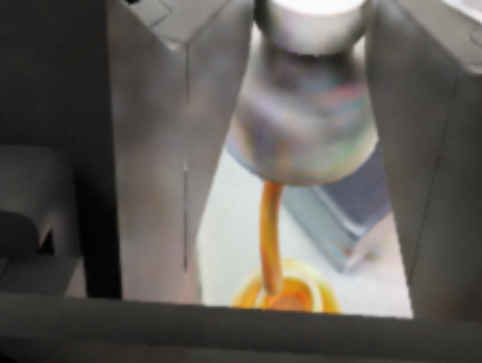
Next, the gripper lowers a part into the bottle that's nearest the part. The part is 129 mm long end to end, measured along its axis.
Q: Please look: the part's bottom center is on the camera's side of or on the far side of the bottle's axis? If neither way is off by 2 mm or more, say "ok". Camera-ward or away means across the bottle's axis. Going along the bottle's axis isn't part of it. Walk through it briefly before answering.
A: Bottom at (272, 287), bottle at (290, 300)
Gap along the axis ≈ 5.0 mm
Pushed straight in, it lands at (272, 292)
Its miss has a component of 4.4 px away from the camera
Scale that way ≈ 3.28 px/mm
Offset = 4.4 / 3.28 = 1.3 mm
=> ok
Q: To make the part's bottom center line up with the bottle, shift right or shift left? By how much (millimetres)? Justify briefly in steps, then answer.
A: Bottom at (272, 287), bottle at (290, 300)
Gap along the axis ≈ 5.0 mm
Pushed straight in, it lands at (272, 292)
Its miss has a component of 19.9 px left
Scale that way ≈ 3.06 px/mm
Offset = 19.9 / 3.06 = 6.5 mm
=> 6.5 mm right
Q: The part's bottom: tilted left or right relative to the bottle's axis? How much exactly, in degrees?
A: 1° right
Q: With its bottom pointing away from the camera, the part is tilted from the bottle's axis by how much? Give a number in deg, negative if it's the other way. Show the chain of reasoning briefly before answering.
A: Bottom at (272, 287)
50 mm back along its center line: (282, 202)
If it were straight, that would be at (282, 224)
The difference has a component of 21.8 px away from the camera
At about 3.69 px/mm, that's 21.8 / 3.69 = 5.9 mm
Its top leans asin(5.9 / 50) = 7° that way, so its bottom points towards the camera
=> -7
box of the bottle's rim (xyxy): [268, 277, 312, 325]
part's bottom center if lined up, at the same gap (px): (291, 295)
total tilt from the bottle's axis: 7°
